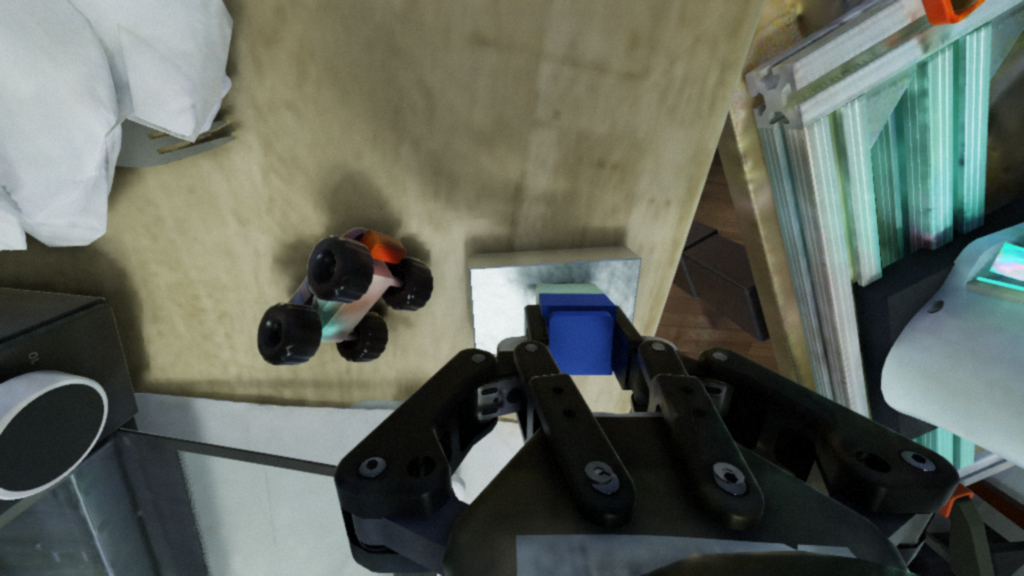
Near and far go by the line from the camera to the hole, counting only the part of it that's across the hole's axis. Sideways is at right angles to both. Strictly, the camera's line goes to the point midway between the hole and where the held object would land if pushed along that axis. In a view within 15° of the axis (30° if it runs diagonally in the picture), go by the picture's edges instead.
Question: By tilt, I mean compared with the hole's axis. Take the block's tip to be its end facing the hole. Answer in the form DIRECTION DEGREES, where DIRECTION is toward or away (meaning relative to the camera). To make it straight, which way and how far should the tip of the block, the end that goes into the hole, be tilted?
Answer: toward 12

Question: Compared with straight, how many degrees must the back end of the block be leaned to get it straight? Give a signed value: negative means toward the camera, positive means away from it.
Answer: +12°

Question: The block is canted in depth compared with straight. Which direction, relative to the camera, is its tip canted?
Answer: Away from the camera

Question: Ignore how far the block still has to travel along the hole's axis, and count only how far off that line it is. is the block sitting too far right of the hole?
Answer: yes

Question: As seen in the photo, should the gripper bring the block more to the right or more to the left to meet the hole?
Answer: It should bring it more to the left.

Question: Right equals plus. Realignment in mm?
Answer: -5.0 mm
